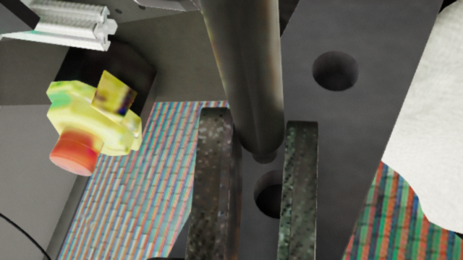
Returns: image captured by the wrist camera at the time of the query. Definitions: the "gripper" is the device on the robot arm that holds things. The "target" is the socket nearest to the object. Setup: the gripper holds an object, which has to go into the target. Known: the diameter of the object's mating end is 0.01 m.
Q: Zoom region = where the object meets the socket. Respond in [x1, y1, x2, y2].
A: [170, 30, 400, 260]
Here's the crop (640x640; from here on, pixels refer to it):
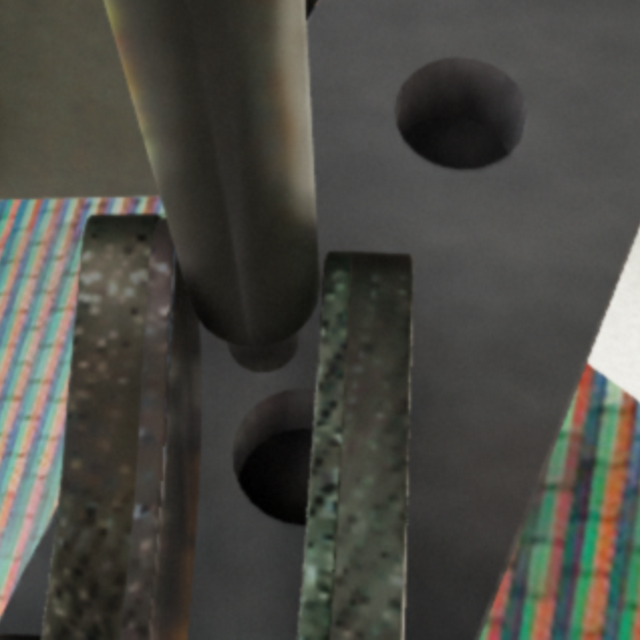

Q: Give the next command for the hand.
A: Swing the object's back end 2.0° right and 3.3° farther from the camera, pivoting on its leading end. Move the object 3.7 mm right and 1.9 mm closer to the camera. Then guide it straight in.

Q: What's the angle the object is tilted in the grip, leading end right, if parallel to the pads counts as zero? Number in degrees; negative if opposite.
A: 0.5
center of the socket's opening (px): (304, 455)
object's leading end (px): (262, 338)
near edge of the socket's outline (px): (305, 526)
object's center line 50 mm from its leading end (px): (213, 36)
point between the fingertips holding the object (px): (247, 280)
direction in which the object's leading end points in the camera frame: [0.11, 0.36, 0.93]

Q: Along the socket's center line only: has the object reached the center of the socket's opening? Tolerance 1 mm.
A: no
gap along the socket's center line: 26.2 mm
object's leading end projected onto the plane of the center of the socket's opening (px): (267, 437)
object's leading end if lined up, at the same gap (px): (306, 359)
